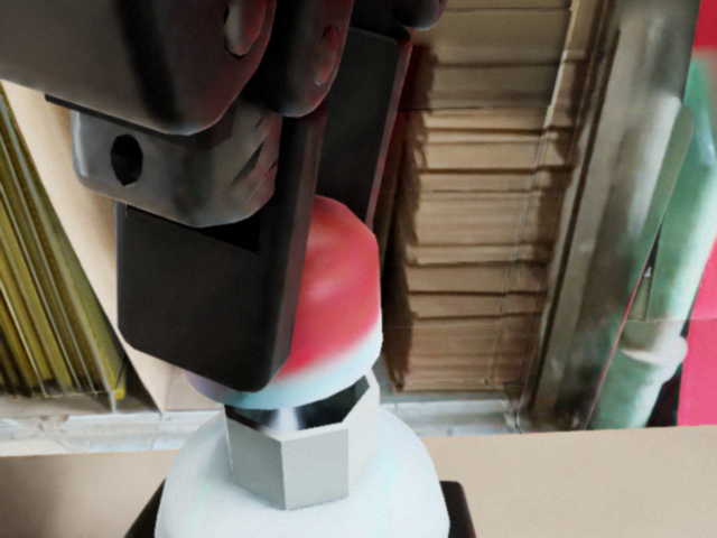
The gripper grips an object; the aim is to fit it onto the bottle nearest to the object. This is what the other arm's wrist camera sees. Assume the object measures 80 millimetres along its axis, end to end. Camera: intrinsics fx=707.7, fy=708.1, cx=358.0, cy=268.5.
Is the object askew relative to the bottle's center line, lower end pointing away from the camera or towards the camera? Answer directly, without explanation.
Towards
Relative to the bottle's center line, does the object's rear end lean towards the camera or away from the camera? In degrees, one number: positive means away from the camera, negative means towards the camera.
6
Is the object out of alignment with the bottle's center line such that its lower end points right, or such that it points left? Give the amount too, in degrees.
Right, 2°
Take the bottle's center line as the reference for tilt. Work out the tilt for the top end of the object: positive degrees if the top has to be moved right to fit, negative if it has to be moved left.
+2°
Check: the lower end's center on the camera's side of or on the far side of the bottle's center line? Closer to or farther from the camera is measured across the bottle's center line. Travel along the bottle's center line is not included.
Far side
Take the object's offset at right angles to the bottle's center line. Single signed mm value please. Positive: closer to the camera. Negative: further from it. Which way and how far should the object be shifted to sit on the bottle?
1.0
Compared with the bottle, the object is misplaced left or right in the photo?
Left
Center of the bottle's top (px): [297, 379]
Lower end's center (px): [283, 344]
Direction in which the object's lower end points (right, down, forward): [0.04, 0.88, 0.47]
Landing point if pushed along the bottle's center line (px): [285, 376]
